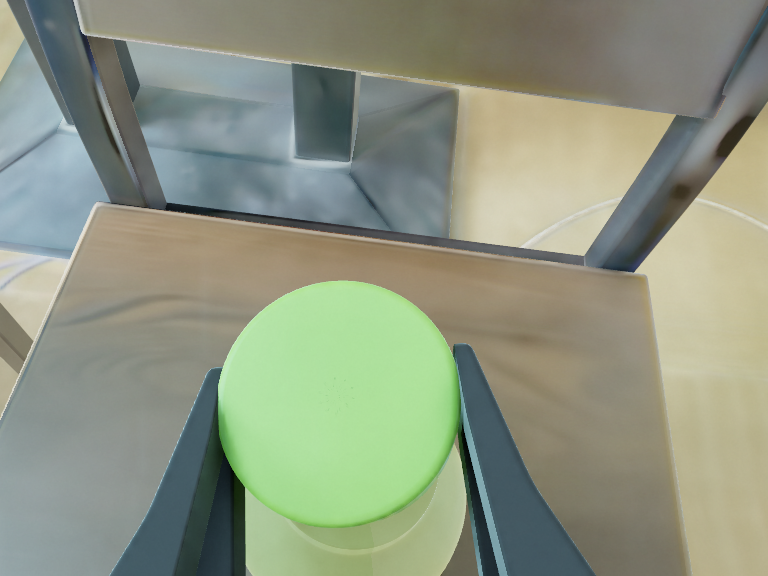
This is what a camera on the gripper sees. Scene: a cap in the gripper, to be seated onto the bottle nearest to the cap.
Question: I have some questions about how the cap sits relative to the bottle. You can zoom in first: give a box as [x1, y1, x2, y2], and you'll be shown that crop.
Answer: [150, 196, 530, 576]
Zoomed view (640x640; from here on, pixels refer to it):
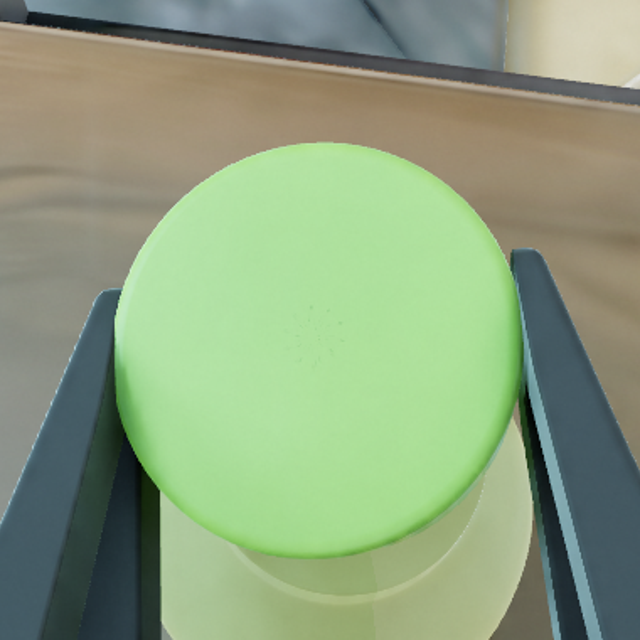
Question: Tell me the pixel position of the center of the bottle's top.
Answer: (346, 440)
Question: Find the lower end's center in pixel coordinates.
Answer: (337, 363)
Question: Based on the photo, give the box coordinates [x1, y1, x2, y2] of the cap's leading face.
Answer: [160, 191, 517, 553]
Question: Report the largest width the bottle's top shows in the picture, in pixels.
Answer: 293 px
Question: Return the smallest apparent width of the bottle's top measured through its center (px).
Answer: 288 px
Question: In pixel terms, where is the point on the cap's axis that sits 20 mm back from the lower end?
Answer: (316, 339)
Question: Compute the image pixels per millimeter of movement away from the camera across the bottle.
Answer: 7.0
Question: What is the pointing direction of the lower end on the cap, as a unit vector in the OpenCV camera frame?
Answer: [0.07, 0.32, 0.94]
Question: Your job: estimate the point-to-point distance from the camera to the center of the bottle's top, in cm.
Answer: 16.1 cm
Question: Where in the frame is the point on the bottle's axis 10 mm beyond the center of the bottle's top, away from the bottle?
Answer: (349, 422)
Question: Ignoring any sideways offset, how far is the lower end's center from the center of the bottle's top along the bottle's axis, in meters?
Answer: Hard to tell when looking along the axis: probably 0.012 to 0.029 m. A side view would help.
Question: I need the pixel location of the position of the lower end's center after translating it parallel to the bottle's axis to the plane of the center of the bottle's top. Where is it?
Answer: (332, 395)
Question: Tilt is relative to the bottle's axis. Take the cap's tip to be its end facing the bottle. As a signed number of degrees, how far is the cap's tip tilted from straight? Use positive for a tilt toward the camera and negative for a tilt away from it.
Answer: -11°
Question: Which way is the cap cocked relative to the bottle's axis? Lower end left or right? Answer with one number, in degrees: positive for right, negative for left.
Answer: +8
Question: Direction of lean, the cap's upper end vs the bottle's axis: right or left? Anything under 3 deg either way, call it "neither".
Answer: Left
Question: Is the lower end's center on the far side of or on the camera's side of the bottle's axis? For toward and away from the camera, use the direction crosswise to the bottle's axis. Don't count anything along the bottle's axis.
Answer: Far side
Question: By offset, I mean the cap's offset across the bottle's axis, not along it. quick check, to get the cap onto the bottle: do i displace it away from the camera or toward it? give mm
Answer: toward the camera, 6 mm
